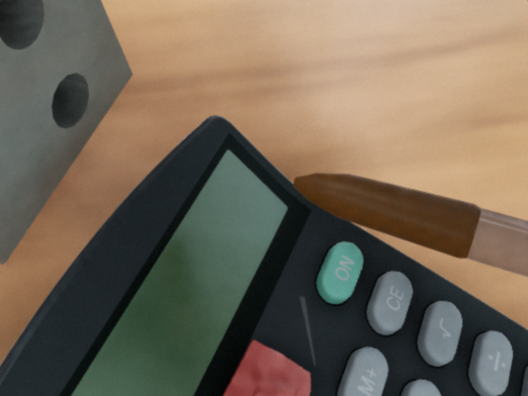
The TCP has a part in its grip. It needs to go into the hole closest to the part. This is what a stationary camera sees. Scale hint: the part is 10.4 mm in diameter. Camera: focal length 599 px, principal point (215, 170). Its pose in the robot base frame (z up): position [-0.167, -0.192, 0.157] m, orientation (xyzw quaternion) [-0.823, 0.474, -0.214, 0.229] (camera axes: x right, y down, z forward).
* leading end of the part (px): (294, 181)
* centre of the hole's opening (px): (71, 101)
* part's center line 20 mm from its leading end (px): (394, 210)
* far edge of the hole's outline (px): (87, 106)
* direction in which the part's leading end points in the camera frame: [-0.89, -0.27, 0.37]
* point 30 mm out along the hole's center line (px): (184, 135)
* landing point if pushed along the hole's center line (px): (77, 114)
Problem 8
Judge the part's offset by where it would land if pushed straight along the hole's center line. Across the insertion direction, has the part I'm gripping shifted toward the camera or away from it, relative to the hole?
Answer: It has shifted away from the camera.
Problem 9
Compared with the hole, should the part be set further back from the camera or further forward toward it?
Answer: Further forward
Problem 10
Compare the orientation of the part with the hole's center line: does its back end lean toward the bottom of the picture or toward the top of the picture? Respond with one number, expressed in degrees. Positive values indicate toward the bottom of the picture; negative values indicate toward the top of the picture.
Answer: -1.1
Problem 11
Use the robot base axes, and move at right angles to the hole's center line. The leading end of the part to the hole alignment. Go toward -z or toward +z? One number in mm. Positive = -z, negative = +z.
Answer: -4
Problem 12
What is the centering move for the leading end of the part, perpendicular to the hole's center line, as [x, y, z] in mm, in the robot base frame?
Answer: [-0.6, 1.2, 4.4]
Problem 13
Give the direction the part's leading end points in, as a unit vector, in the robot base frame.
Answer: [-0.02, 0.96, -0.26]
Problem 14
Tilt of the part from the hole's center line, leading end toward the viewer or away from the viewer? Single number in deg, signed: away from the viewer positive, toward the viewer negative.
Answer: -0.3
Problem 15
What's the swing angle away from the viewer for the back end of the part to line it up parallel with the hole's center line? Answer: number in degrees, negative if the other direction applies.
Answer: -0.3
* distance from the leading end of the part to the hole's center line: 5 mm
